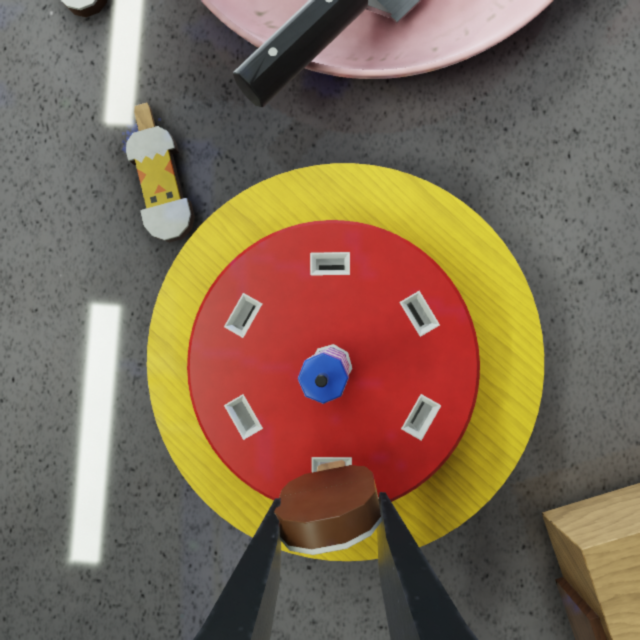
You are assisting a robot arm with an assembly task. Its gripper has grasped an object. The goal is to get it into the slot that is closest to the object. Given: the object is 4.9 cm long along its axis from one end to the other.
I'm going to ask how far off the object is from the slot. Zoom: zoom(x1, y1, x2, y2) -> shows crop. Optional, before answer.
zoom(260, 420, 380, 540)
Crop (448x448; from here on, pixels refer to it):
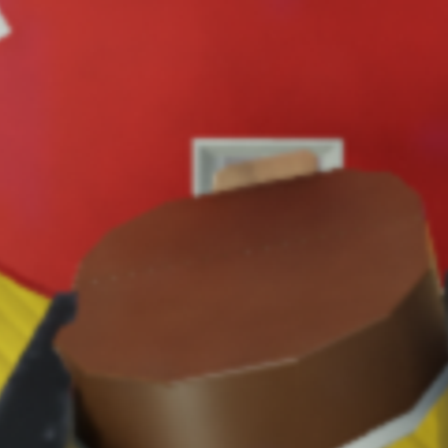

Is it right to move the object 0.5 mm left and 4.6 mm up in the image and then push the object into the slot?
Not yet. That move goes the wrong way. Tilt the object's back end 5° up in the image, pivoting on its leading end. Turn it 12° clockwise, as seen from its back end. Move the object 0.5 mm left and 4.6 mm down in the image. Then slide it straight in.

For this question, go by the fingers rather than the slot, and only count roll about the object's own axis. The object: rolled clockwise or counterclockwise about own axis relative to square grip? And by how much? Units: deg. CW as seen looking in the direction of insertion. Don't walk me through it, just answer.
counterclockwise, 13°

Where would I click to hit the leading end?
(269, 163)

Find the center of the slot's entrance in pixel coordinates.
(268, 182)

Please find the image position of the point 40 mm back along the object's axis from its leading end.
(252, 367)

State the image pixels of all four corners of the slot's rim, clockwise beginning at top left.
(204, 150), (331, 151), (331, 214), (205, 213)

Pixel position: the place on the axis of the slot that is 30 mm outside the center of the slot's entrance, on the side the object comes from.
(255, 285)

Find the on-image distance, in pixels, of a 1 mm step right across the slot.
10.7

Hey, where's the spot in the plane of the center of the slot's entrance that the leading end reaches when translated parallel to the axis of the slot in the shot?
(273, 133)
